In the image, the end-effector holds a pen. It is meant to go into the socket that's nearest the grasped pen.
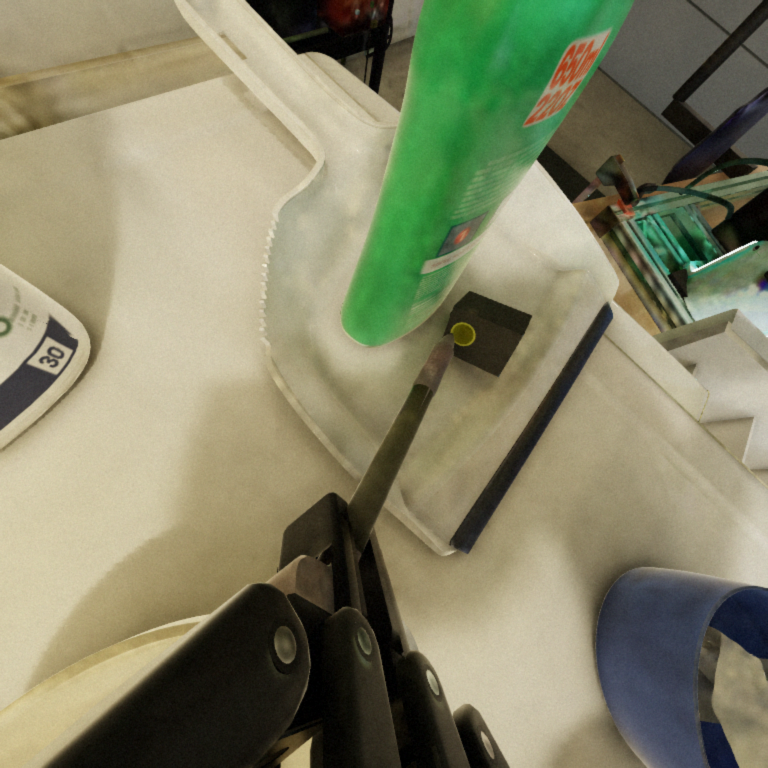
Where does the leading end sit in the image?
x=451, y=334
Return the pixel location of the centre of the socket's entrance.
x=462, y=334
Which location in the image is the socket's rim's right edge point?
x=473, y=337
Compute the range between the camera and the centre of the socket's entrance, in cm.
17.0 cm
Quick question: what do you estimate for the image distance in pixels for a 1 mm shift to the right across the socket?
1.7
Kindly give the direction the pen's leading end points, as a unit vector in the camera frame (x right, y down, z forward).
[0.42, -0.64, 0.64]
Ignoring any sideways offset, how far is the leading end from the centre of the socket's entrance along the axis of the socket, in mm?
8.7 mm
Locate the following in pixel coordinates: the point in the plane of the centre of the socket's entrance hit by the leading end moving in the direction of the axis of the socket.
x=456, y=328
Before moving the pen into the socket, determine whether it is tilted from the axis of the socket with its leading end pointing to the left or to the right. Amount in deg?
left, 6°
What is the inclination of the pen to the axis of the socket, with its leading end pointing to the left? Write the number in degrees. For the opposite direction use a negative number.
6
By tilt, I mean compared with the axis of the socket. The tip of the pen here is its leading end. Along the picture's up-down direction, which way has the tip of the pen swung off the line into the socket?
Upward
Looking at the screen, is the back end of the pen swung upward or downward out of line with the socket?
downward
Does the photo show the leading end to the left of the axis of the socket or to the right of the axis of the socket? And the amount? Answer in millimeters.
left, 4.0 mm
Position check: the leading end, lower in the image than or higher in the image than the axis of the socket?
higher
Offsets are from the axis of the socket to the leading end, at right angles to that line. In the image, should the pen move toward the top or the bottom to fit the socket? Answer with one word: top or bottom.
bottom
